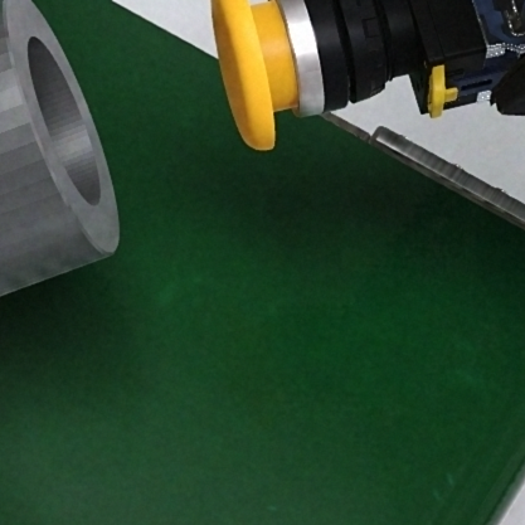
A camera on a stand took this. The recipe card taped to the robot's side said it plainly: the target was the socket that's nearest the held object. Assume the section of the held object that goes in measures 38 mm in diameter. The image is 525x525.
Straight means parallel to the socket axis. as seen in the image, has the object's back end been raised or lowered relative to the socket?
it's been lowered.
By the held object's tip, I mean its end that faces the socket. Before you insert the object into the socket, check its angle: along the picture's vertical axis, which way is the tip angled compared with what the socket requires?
Up
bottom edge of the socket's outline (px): x=96, y=205
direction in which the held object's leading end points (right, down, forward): [-0.97, 0.24, -0.07]
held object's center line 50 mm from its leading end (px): x=454, y=14
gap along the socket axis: 37.6 mm
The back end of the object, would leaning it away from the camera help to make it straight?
No
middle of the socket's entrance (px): x=64, y=121
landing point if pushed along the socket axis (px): x=63, y=128
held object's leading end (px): x=226, y=67
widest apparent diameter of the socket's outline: 181 px
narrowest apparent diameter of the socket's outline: 37 px
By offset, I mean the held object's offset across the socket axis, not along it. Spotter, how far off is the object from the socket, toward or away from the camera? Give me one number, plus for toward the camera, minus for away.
+4.2 mm
